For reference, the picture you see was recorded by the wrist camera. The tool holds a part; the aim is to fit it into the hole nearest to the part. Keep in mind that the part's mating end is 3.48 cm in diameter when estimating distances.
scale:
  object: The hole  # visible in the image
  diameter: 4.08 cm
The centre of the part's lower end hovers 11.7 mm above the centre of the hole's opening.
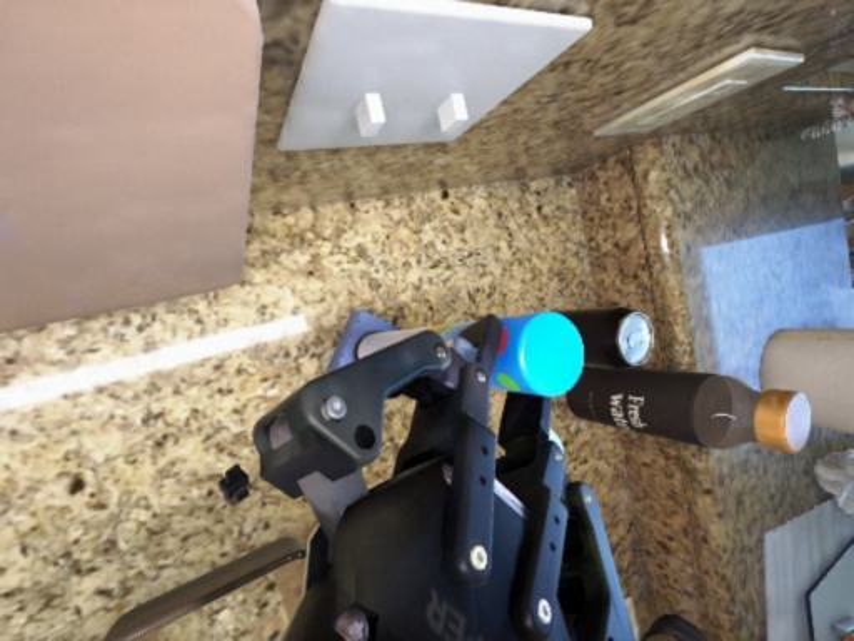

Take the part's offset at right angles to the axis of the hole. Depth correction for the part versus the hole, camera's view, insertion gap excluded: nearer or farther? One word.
farther
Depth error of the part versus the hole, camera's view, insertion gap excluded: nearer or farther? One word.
nearer
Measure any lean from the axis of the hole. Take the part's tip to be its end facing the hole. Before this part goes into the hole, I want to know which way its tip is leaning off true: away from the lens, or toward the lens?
Away from the lens
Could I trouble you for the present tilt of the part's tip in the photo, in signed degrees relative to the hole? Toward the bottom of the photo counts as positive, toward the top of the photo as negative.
+3°
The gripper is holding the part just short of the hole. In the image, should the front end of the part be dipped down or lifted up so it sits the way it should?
up
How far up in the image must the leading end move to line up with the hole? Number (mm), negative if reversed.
-2
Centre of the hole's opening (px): (376,354)
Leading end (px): (376,352)
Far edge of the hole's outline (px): (396,357)
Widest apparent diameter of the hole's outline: 44 px
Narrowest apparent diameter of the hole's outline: 41 px
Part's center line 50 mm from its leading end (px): (396,352)
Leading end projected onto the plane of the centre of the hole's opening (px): (371,351)
